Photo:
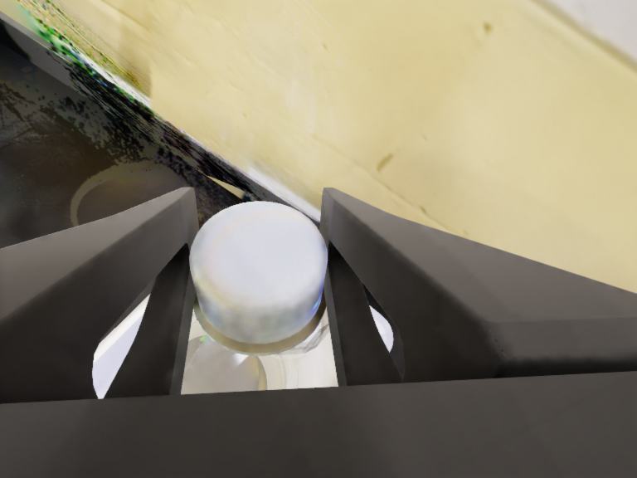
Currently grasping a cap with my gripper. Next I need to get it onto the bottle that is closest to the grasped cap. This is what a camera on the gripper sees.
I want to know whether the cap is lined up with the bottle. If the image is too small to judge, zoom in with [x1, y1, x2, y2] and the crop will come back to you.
[100, 150, 390, 440]
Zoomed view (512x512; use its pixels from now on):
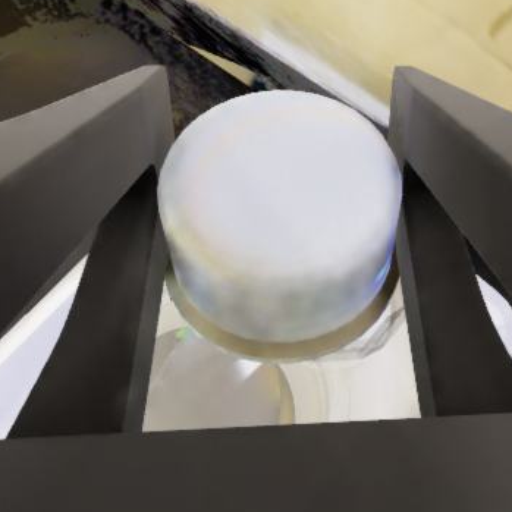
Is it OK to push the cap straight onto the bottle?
Not yet. Tilt the cap's tail end 12 deg right and 15 deg down in the image, pivoting on its leading end. Shift the cap 1.77 cm right and 0.48 cm up in the image. Then guide it straight on.
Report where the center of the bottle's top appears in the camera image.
[351, 281]
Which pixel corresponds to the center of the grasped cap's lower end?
[284, 253]
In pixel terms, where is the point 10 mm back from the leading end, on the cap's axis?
[282, 212]
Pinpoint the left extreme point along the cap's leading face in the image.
[163, 256]
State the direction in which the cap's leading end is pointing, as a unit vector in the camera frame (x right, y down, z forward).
[-0.08, 0.63, 0.77]
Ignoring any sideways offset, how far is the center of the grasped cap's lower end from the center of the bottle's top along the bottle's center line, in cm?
2.93 cm
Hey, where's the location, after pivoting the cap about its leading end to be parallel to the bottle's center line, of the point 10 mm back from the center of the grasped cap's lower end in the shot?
[299, 231]
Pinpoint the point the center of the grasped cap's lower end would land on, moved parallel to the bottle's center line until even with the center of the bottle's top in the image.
[252, 300]
